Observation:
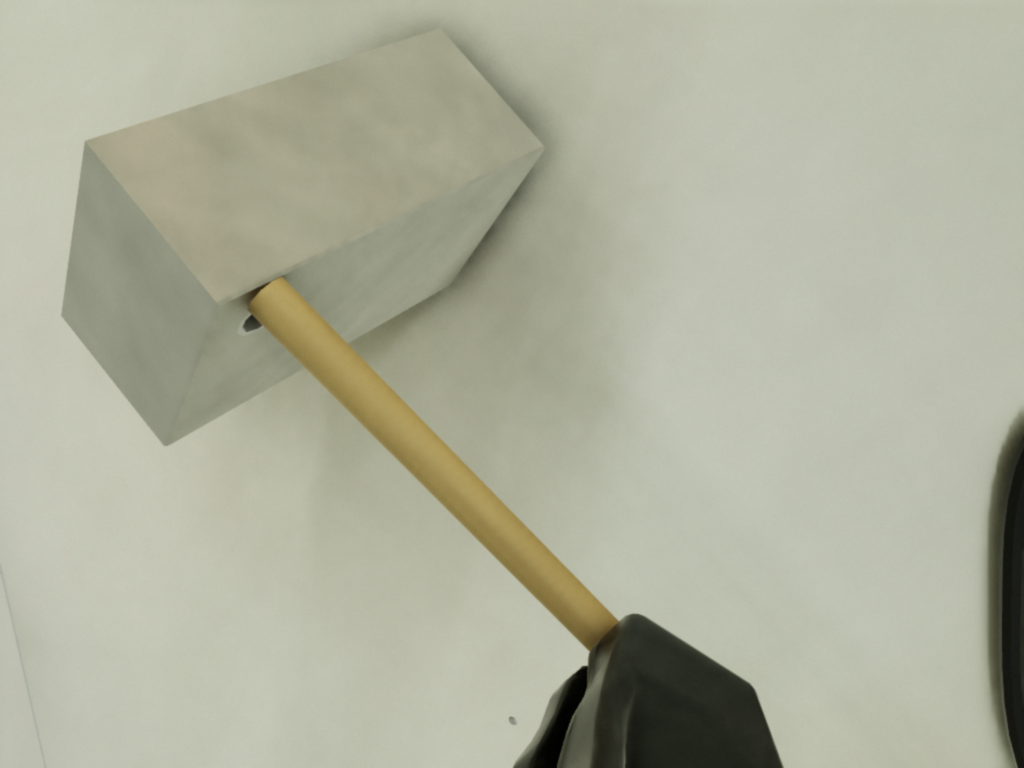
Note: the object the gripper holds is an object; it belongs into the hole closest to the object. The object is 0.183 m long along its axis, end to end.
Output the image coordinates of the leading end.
[266, 294]

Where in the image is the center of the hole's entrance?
[264, 314]

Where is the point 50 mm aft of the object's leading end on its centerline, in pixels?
[524, 555]

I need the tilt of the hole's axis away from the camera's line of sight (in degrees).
71.8°

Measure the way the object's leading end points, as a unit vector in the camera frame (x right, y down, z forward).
[-0.70, -0.71, 0.01]

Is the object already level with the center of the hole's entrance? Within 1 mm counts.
yes

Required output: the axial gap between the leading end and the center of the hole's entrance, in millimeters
0.5 mm

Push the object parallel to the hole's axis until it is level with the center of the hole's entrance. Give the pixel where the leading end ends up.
[263, 291]

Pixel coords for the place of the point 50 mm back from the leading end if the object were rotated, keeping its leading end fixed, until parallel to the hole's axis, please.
[500, 580]

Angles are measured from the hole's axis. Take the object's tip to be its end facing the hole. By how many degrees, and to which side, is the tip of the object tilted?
5.3° to the left

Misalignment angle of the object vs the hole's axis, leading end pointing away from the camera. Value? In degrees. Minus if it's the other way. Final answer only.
-4.4

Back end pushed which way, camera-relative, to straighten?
Toward the camera.

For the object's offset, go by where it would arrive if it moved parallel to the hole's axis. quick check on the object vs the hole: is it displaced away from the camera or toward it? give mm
toward the camera, 8.0 mm
